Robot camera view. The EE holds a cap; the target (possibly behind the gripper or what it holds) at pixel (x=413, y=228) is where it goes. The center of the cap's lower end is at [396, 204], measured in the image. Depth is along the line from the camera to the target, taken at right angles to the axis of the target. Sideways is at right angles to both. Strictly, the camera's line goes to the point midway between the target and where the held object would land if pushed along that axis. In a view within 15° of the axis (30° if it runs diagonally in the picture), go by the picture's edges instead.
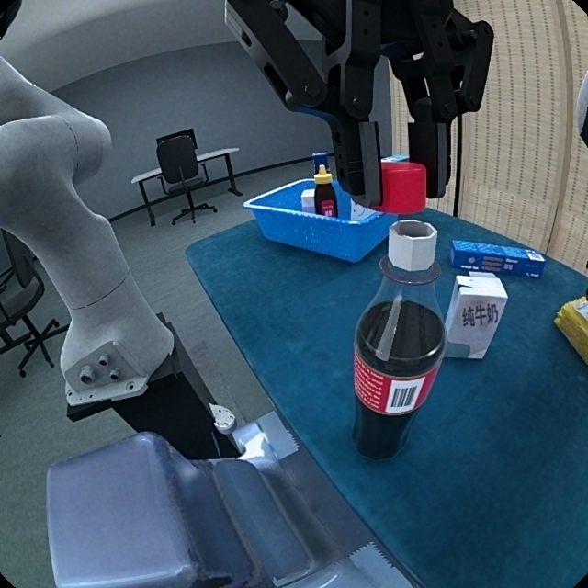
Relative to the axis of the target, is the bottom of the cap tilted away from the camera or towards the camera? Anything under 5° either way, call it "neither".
neither
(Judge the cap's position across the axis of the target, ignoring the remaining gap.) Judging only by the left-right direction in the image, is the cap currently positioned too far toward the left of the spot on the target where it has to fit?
Yes
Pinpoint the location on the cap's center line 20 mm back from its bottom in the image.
[394, 165]
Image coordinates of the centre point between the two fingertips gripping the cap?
[397, 185]
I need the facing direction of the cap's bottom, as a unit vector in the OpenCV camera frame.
[0.15, 0.83, 0.54]
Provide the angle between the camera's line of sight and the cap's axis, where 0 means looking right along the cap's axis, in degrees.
74°
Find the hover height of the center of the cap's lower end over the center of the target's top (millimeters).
11.6 mm
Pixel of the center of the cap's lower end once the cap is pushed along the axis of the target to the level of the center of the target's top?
[395, 226]
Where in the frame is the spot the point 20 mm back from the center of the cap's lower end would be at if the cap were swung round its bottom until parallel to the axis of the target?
[395, 165]
